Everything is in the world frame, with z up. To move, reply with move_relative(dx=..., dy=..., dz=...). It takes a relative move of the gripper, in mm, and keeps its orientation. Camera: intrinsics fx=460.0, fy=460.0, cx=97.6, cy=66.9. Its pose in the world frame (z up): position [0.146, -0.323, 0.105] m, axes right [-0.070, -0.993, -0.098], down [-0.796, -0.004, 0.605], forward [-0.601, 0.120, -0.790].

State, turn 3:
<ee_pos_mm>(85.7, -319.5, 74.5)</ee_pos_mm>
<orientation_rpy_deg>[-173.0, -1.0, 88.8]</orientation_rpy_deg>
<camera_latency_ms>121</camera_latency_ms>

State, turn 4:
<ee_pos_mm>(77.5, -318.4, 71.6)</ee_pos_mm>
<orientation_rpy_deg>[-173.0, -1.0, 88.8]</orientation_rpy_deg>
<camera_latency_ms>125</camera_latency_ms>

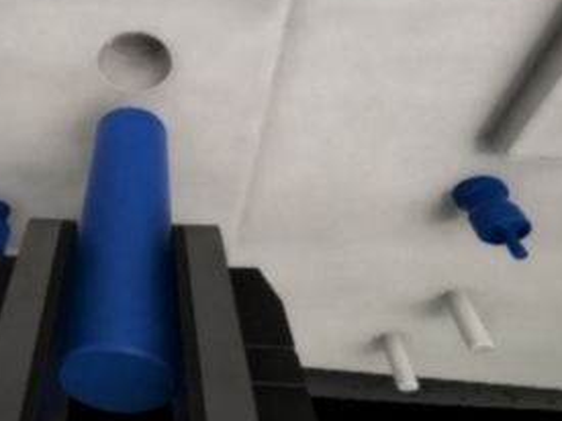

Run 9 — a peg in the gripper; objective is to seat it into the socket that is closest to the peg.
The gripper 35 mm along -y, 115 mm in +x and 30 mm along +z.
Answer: move_relative(dx=115.0, dy=-35.0, dz=30.0)
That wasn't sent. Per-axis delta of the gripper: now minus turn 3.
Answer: (-8.2, 1.1, -2.9)
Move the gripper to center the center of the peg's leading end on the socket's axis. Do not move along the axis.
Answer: move_relative(dx=8.7, dy=-0.3, dz=0.0)
